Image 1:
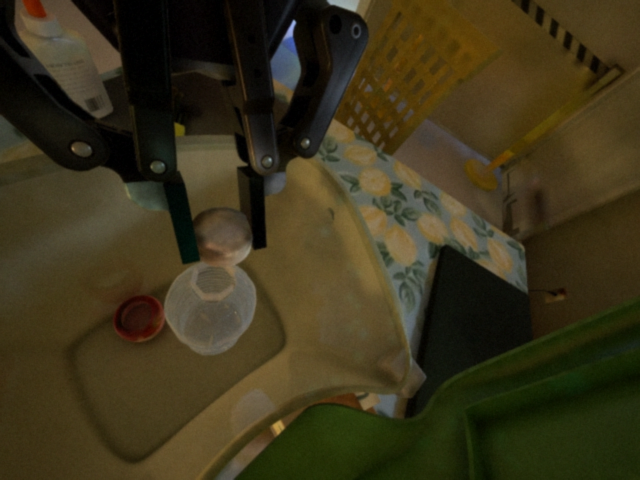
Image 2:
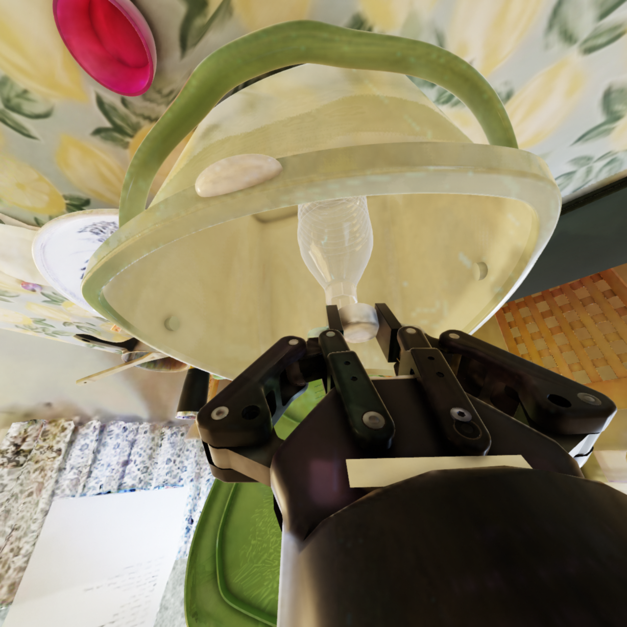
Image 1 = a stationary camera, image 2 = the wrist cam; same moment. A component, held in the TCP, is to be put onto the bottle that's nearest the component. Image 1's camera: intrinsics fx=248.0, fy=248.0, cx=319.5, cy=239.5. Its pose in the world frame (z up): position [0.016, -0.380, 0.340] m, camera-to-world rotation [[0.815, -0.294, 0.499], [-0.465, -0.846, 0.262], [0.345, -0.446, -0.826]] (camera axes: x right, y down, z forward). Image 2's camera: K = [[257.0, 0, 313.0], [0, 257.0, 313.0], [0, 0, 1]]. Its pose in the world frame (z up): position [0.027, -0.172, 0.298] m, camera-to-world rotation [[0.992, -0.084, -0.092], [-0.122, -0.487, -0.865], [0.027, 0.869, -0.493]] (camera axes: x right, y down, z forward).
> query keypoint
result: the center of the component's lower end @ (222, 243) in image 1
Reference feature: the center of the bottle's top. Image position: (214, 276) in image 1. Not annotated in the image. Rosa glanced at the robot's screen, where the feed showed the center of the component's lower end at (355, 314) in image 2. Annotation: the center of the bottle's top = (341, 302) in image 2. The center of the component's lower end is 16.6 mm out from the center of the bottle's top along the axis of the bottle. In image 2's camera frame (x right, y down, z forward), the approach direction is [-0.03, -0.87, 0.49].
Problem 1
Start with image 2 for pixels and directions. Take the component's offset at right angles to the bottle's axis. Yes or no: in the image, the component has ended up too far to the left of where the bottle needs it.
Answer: No
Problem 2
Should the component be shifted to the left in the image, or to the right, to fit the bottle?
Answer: It should be shifted to the left.
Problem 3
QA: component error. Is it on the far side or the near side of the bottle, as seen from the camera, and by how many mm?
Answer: Near side, 9 mm
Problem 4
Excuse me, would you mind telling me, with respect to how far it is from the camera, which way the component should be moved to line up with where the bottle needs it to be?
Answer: Farther from the camera
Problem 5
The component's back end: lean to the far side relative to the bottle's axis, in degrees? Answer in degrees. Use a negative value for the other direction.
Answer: -6
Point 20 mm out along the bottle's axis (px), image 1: (213, 263)
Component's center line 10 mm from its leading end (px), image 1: (222, 233)
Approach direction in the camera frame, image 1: [-0.35, 0.45, 0.83]
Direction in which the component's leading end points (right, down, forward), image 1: [-0.31, 0.53, 0.79]
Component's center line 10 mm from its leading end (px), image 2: (357, 327)
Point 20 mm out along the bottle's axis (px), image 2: (344, 327)
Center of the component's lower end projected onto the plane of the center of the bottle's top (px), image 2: (352, 294)
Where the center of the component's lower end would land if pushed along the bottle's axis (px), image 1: (222, 256)
